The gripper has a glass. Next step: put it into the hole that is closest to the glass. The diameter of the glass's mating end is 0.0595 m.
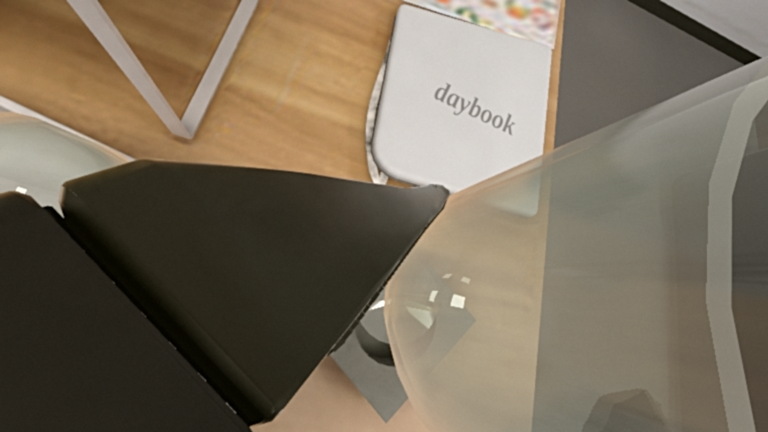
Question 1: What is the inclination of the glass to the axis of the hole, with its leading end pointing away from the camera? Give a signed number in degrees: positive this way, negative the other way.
3.4

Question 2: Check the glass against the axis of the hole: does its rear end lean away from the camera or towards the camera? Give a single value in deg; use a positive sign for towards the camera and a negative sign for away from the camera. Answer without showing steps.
3.4

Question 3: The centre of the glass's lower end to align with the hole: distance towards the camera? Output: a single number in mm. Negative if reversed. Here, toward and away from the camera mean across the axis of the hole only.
-6.1

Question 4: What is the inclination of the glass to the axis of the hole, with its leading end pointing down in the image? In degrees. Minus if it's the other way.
-1.0

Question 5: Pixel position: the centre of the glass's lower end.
[397, 298]

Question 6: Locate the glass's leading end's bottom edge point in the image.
[389, 344]

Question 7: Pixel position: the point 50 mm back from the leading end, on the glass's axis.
[420, 301]

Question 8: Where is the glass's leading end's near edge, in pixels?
[355, 290]

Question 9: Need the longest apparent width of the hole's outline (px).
90 px

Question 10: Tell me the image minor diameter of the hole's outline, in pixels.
82 px

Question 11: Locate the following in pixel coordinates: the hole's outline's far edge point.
[435, 327]

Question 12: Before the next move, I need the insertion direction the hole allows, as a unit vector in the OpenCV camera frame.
[-0.27, 0.22, 0.94]

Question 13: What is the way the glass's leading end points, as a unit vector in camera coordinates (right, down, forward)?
[-0.21, 0.22, 0.95]

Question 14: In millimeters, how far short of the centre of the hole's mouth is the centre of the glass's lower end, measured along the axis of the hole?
13.2 mm

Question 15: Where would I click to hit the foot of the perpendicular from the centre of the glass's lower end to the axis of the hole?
[402, 321]

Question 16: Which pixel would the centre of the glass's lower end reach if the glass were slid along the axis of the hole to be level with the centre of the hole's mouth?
[392, 298]
